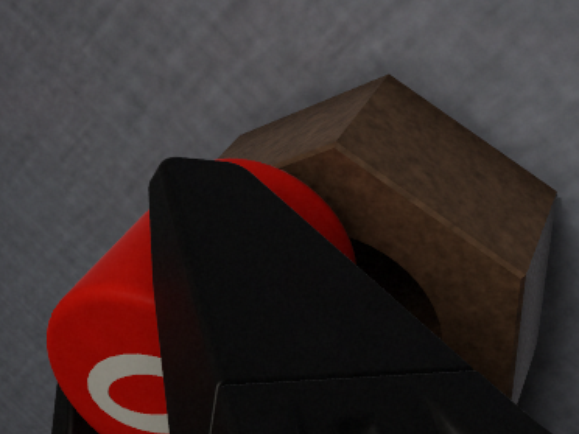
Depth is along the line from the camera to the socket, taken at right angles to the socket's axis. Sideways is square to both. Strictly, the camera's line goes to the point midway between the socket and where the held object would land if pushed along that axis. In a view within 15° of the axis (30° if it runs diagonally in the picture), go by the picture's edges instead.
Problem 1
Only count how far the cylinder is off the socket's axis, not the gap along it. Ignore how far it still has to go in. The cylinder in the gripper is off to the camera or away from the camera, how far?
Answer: To the camera, 5.8 mm.

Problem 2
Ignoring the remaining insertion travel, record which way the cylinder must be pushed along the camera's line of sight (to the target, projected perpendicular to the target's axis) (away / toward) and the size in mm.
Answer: Away, 5.8 mm

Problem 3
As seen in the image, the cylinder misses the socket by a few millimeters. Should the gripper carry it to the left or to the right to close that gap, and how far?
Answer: To the right, 14.7 mm

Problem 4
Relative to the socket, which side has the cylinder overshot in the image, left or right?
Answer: Left
